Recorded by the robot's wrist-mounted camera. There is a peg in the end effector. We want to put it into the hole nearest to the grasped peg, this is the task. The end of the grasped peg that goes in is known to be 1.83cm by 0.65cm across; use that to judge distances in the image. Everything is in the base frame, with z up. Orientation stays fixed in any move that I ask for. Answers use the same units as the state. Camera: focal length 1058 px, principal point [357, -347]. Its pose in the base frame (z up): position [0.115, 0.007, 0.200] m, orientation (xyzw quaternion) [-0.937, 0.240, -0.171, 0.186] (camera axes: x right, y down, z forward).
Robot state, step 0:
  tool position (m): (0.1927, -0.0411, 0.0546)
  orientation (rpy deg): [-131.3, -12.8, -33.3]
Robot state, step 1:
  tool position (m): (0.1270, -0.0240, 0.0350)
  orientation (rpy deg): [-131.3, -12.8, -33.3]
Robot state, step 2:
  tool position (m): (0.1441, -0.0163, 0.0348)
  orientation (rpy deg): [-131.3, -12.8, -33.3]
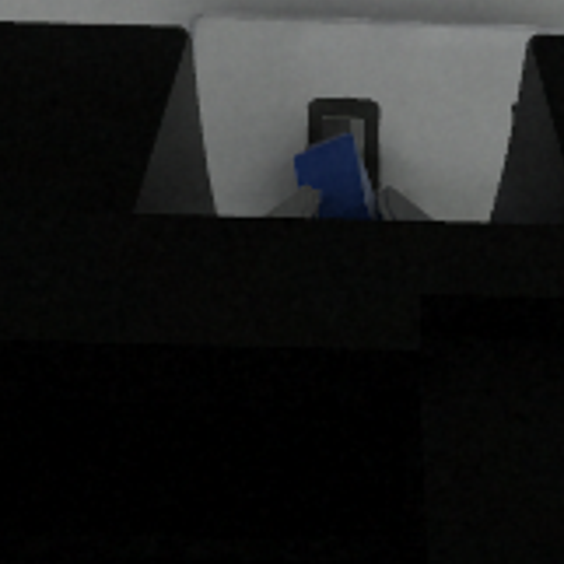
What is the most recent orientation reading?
[-131.3, -12.8, -33.3]
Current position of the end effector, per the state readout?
(0.1441, -0.0163, 0.0348)
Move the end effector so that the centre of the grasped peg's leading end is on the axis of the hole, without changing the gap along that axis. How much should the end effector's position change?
(0.0012, 0.0019, 0.0000)
